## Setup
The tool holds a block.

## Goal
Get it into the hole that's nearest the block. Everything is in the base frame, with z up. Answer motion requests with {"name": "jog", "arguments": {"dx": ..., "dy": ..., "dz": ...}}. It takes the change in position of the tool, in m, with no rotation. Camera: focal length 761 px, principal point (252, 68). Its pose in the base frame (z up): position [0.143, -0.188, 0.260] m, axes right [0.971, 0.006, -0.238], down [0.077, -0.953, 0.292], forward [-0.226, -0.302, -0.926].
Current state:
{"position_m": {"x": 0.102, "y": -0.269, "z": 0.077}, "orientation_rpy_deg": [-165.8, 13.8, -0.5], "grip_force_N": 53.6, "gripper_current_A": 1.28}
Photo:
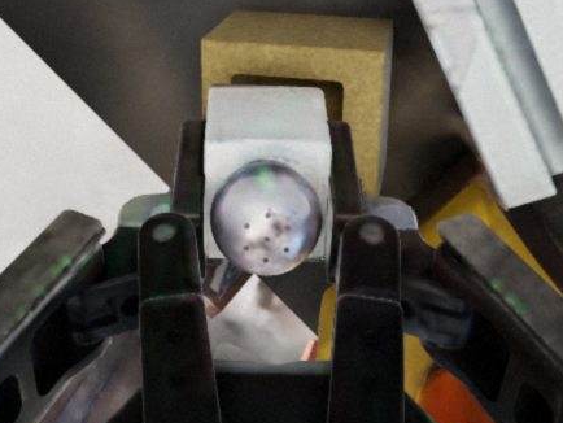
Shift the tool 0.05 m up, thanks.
{"name": "jog", "arguments": {"dx": 0.000, "dy": 0.000, "dz": 0.050}}
